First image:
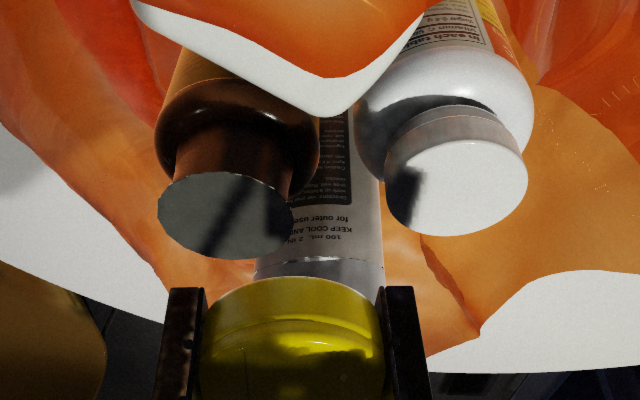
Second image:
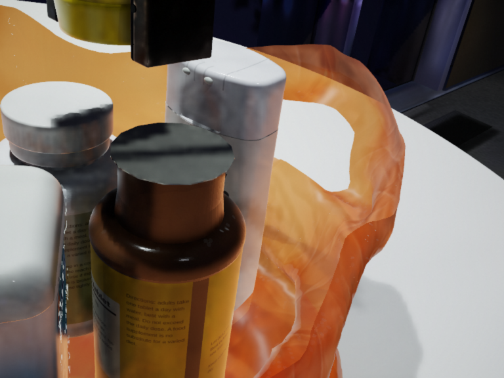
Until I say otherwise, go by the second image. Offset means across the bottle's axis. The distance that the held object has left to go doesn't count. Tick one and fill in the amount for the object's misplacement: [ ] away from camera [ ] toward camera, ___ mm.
Away from camera, 14.5 mm
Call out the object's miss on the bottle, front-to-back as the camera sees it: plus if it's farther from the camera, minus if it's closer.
+14.5 mm
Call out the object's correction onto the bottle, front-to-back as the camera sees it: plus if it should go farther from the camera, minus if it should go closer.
-14.5 mm
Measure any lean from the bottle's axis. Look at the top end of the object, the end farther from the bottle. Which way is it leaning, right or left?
Left
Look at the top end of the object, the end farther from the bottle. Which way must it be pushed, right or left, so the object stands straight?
Right
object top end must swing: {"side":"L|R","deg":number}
{"side":"R","deg":5}
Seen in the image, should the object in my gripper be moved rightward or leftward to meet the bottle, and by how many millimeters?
Rightward, 12.9 mm
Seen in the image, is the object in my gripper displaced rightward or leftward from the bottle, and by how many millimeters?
Leftward, 12.9 mm
